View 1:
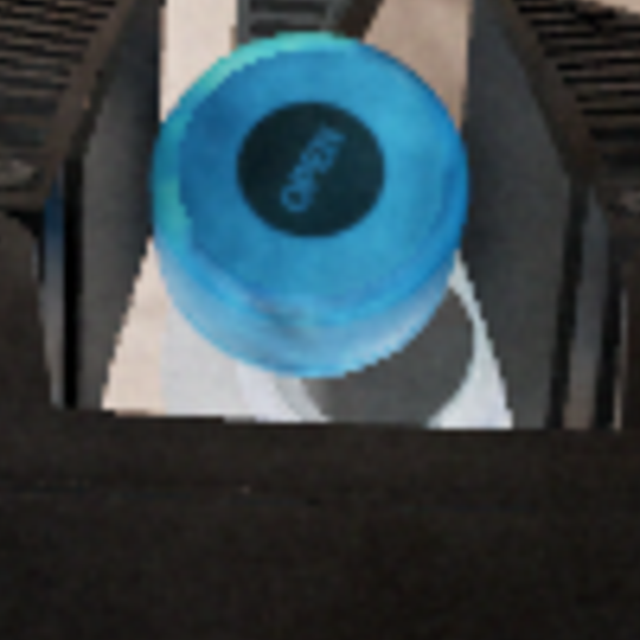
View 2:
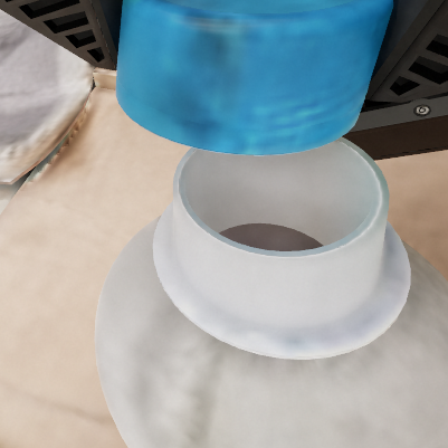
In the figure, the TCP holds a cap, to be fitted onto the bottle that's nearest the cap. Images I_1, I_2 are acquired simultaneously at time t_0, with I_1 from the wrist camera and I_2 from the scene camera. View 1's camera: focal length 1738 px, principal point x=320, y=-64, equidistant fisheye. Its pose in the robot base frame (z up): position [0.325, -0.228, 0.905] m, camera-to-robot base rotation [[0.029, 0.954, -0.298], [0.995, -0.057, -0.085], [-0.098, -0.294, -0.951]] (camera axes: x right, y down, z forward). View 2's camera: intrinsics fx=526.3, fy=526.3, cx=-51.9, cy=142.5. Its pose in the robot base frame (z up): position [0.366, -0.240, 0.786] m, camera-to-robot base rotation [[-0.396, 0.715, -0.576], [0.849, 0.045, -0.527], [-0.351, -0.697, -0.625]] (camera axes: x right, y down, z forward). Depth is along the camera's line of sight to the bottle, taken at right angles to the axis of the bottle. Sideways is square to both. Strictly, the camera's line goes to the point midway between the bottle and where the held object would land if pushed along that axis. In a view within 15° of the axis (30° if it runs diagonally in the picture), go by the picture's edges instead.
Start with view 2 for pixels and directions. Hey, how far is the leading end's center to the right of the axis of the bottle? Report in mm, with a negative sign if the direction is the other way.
-6
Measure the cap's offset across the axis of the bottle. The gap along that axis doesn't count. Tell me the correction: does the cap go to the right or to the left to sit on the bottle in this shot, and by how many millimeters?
To the right, 6 millimeters
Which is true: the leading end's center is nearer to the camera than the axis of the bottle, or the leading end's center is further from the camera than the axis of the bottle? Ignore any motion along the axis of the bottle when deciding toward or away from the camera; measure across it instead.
Further
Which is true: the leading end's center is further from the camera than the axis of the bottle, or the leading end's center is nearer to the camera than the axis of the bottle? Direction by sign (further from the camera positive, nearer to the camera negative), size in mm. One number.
11
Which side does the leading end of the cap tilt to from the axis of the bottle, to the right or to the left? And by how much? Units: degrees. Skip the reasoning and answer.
9.0 degrees left
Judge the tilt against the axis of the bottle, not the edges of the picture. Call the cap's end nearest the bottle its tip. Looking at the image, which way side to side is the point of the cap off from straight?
Left
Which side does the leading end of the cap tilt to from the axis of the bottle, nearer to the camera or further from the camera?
Nearer
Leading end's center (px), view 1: x=305, y=234
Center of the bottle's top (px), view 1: x=372, y=337
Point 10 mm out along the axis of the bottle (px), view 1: x=365, y=330
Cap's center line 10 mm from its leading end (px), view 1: x=308, y=197
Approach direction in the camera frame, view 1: [0.10, 0.29, 0.95]
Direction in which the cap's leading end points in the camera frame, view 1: [-0.04, 0.52, 0.85]
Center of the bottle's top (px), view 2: x=271, y=184
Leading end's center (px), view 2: x=226, y=96
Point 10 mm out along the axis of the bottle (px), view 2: x=274, y=131
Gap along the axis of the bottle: 7 mm
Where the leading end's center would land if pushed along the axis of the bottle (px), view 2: x=227, y=129
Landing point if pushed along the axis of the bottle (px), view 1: x=311, y=242
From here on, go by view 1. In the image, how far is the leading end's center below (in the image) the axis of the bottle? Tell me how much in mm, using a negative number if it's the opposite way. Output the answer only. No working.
-10
